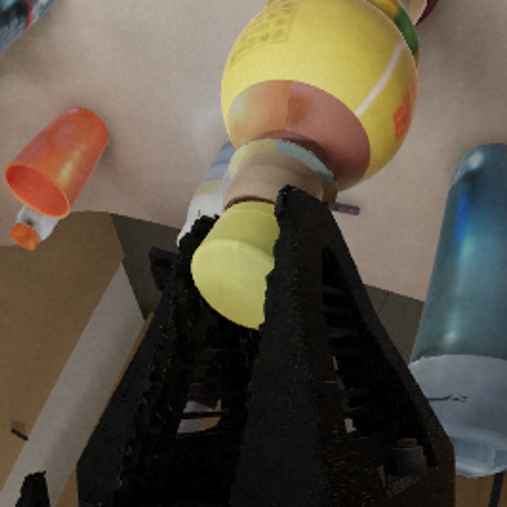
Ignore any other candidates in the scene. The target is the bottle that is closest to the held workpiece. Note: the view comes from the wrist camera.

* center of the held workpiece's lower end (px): x=268, y=248
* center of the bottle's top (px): x=264, y=225
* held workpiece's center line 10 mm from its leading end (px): x=253, y=272
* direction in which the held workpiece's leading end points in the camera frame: [0.44, -0.61, 0.66]
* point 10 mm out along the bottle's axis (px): x=252, y=253
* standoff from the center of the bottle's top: 5.9 mm
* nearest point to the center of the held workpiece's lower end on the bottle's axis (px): x=257, y=241
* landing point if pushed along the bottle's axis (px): x=275, y=231
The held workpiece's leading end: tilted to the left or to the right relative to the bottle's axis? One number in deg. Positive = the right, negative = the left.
8
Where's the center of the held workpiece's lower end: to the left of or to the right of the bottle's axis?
right
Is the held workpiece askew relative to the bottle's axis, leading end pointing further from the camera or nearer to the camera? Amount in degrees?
11° further
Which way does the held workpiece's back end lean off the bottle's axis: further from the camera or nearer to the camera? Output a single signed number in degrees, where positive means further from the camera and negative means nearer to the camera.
-11
